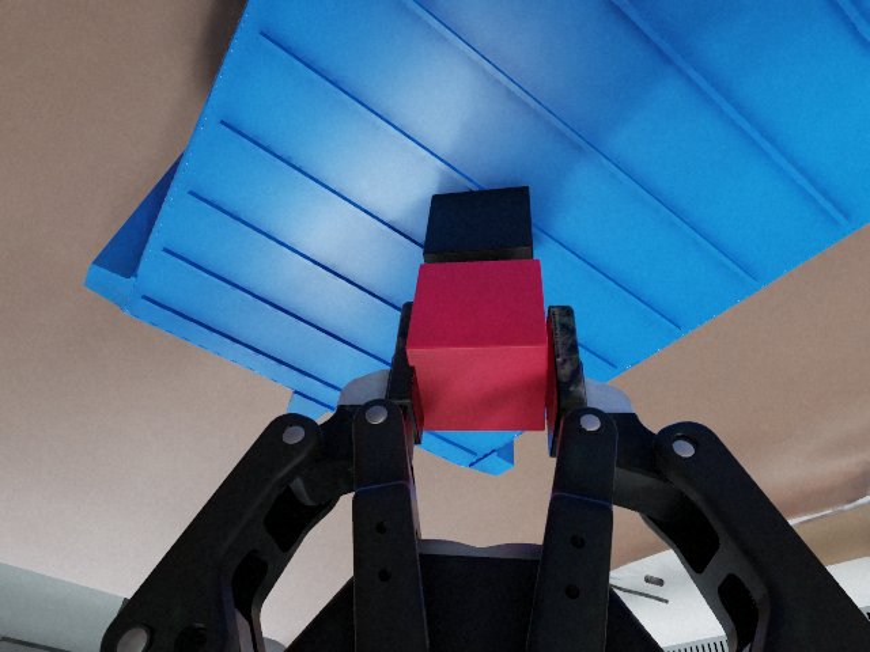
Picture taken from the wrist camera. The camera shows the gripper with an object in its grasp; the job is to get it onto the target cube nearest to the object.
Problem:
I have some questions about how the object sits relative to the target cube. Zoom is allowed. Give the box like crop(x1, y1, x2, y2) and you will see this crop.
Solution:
crop(310, 110, 630, 430)
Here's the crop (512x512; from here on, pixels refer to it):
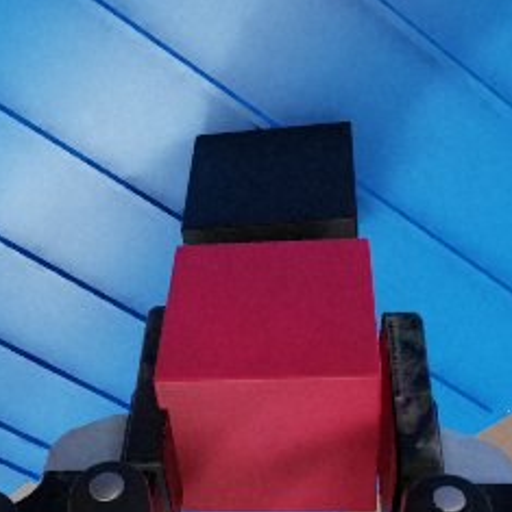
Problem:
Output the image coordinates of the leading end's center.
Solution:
(276, 312)
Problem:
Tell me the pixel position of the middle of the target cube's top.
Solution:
(275, 289)
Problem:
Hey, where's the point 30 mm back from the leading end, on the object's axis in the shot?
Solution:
(272, 428)
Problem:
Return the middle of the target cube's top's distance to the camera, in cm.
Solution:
18.7 cm
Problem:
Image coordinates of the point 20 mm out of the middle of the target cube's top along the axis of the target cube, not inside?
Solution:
(273, 357)
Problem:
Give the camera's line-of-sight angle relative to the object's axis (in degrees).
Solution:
41 deg
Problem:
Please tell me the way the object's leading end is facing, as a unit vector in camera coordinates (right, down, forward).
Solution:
[0.08, -0.69, 0.72]
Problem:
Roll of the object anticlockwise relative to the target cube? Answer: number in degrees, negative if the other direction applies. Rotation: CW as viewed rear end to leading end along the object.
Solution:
-2
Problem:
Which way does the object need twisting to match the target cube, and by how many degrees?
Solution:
Counterclockwise, 2°
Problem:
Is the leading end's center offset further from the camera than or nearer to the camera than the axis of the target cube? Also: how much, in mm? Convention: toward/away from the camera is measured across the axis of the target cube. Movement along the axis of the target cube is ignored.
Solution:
Nearer, 6.0 mm
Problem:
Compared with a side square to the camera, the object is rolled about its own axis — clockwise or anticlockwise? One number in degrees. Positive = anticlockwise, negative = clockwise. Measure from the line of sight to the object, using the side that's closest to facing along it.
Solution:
5
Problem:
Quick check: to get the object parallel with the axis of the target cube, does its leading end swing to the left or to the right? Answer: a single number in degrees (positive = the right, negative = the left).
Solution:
0
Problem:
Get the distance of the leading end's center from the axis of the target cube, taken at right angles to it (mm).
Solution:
6.0 mm
